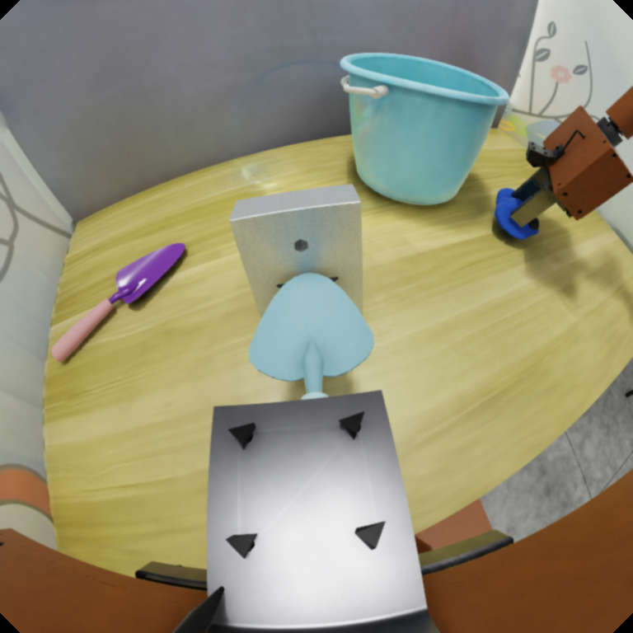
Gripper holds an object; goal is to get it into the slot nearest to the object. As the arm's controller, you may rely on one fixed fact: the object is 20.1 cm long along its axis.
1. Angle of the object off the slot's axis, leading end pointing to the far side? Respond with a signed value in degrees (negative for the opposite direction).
-2

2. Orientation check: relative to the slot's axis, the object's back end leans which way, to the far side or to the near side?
far side

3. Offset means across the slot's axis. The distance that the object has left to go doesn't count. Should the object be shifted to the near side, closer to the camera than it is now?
No

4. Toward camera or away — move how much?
12.1 mm away from the camera.
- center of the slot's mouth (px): (307, 286)
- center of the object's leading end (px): (306, 273)
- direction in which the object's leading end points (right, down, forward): [-0.07, -0.73, 0.68]
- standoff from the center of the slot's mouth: 0.3 mm
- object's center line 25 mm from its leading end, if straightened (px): (307, 296)
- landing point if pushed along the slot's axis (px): (306, 273)
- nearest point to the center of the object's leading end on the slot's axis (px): (307, 286)
